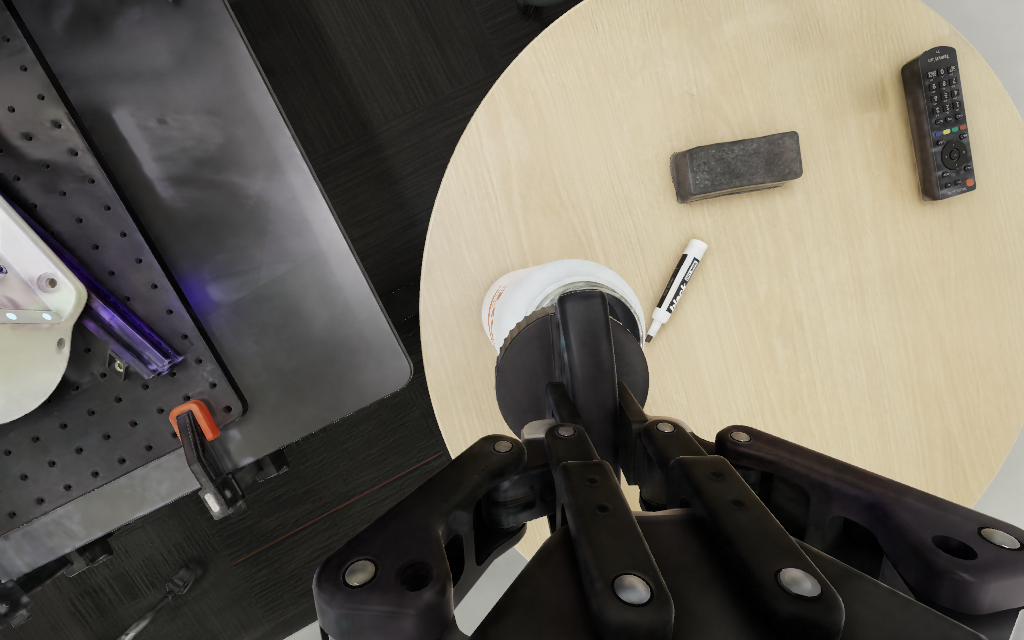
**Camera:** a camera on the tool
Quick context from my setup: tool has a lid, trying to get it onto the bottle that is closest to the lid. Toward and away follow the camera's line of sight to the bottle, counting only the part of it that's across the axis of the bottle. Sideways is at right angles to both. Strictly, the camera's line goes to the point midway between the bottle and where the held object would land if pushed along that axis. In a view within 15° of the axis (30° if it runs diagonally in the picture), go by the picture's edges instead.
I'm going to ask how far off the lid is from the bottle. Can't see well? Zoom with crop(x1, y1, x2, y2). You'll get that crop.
crop(410, 230, 750, 570)
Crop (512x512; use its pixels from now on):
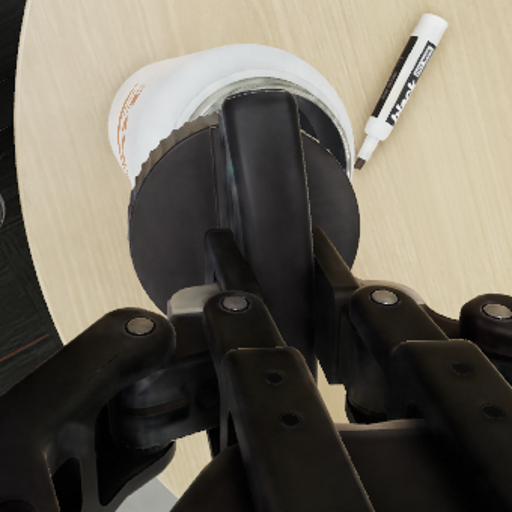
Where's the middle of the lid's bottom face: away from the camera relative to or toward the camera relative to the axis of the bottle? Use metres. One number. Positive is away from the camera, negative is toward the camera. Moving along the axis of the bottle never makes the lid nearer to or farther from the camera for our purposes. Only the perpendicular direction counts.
-0.009
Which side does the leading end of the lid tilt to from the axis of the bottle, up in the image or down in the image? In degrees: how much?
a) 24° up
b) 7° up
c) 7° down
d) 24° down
b
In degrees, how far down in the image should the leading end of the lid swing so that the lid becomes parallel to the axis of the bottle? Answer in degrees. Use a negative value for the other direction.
+7
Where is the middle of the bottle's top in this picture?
(273, 168)
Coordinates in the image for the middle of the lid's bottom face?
(233, 213)
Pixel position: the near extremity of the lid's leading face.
(143, 159)
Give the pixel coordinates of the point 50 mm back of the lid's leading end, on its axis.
(266, 273)
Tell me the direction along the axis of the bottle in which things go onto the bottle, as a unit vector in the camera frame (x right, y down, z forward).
[-0.12, -0.08, 0.99]
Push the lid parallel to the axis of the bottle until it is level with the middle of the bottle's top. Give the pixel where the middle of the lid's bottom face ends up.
(222, 203)
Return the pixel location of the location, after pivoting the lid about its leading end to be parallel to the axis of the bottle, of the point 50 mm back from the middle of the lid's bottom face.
(283, 253)
